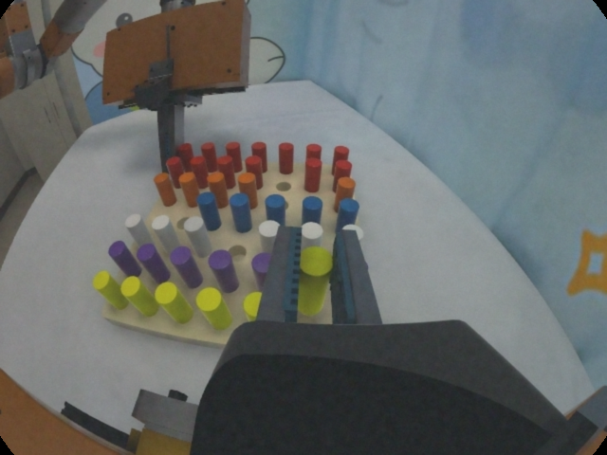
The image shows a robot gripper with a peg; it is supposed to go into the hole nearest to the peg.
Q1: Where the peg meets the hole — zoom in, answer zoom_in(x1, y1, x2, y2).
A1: zoom_in(240, 230, 380, 370)
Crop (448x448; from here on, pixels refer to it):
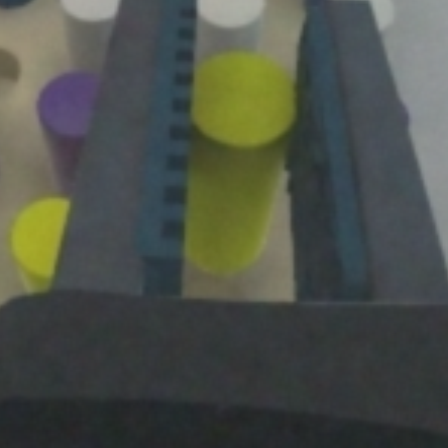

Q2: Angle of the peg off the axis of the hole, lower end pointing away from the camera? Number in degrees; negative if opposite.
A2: 0

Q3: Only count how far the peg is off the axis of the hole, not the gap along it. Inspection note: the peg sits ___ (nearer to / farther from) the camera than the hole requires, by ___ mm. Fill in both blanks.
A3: Farther from, 4.1 mm

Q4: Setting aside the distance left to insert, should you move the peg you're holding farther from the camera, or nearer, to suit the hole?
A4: Nearer

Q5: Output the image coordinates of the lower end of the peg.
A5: (221, 234)

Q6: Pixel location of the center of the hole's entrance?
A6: (211, 309)

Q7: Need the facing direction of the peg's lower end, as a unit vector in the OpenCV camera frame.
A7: [-0.04, 0.67, 0.74]

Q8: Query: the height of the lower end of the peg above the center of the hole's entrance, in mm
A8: 25.0

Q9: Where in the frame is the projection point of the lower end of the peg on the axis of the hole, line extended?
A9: (218, 257)

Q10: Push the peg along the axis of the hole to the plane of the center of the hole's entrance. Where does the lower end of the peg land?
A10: (213, 290)

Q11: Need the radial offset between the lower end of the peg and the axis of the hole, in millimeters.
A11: 4.1
